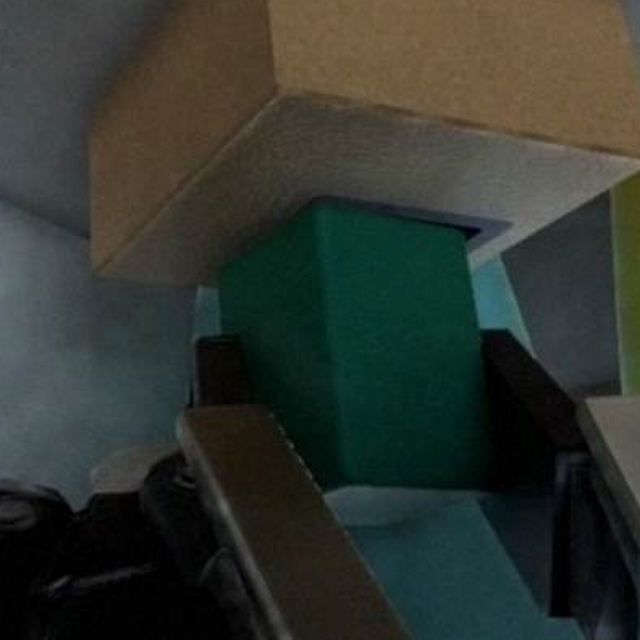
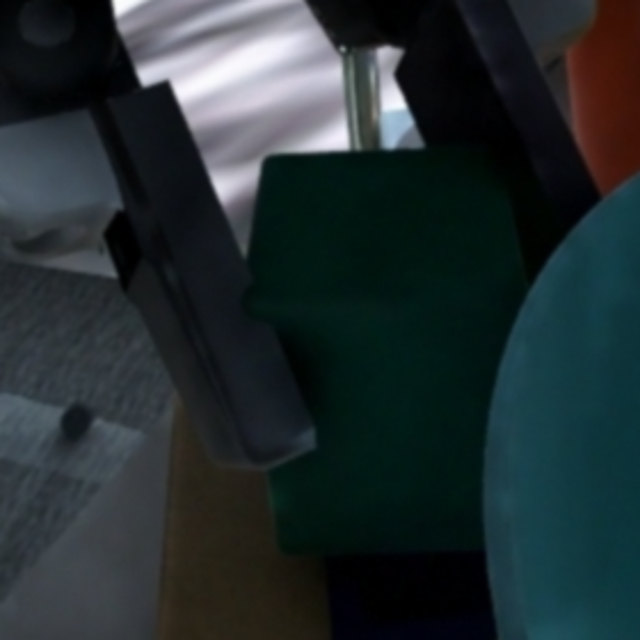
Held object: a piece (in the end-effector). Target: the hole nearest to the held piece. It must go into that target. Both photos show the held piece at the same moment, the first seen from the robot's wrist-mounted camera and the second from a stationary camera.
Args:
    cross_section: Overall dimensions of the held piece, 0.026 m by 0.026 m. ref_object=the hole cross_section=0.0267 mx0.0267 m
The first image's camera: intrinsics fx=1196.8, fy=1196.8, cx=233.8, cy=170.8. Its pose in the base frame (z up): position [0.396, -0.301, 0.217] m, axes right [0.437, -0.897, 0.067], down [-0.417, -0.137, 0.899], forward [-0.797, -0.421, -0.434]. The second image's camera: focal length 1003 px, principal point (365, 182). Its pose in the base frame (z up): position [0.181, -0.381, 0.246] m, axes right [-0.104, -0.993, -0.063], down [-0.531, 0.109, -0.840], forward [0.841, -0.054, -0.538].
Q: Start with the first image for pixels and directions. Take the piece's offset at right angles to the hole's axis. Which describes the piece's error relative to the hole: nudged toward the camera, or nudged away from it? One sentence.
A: It's nudged toward the camera.
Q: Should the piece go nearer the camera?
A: No
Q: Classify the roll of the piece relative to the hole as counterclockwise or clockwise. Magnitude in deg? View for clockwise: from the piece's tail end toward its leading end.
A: 6° clockwise
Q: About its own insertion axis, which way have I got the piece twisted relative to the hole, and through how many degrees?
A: Clockwise, through 6 degrees.
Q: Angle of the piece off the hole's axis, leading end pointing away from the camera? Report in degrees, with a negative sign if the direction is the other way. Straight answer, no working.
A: -1
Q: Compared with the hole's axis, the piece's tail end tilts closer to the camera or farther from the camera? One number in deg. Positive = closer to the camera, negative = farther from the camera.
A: -1
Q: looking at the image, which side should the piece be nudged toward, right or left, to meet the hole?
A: right
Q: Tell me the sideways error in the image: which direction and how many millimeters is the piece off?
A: Left, 3 mm
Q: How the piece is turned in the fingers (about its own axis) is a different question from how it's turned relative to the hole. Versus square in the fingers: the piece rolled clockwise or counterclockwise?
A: clockwise
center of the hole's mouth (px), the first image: (360, 252)
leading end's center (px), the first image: (337, 247)
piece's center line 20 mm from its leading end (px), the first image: (353, 386)
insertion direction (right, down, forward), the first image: [-0.07, -0.90, 0.43]
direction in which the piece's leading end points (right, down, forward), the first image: [-0.07, -0.90, 0.42]
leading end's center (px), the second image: (394, 462)
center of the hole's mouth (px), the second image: (466, 506)
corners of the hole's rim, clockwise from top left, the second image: (341, 434), (550, 408), (616, 592), (362, 626)
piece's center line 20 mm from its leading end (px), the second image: (387, 334)
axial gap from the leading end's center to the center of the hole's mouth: 2 mm
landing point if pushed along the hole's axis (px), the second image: (395, 476)
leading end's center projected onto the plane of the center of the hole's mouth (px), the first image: (335, 232)
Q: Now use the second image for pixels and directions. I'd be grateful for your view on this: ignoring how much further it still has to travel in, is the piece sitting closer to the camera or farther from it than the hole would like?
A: farther
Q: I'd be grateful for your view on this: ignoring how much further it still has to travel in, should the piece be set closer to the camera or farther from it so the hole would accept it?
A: closer
